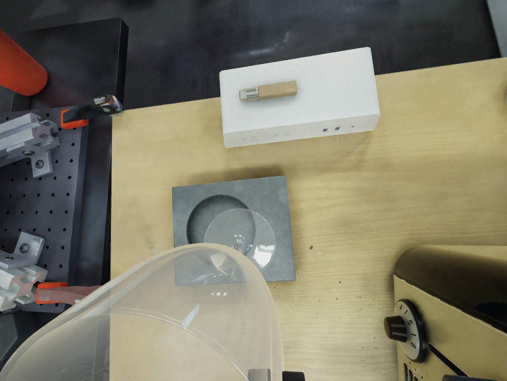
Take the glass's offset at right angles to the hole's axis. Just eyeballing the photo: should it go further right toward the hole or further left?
It should go further left.

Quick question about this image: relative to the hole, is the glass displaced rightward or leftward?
It's displaced rightward.

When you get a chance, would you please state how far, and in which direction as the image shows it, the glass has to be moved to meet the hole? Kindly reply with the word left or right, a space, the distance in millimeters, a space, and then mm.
left 24.6 mm

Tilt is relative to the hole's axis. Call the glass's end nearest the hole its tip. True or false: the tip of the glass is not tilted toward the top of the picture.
False

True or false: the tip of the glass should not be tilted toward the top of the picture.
True

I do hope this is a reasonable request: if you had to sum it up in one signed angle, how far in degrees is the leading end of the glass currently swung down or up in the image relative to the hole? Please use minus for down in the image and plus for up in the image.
+9°

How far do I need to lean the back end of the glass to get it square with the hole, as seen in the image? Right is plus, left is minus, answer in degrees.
-3°

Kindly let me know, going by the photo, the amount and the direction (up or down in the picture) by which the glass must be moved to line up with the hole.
Up, 14.8 mm

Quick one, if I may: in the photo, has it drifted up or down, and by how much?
Down, 14.8 mm

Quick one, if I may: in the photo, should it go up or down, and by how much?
Up, 14.8 mm
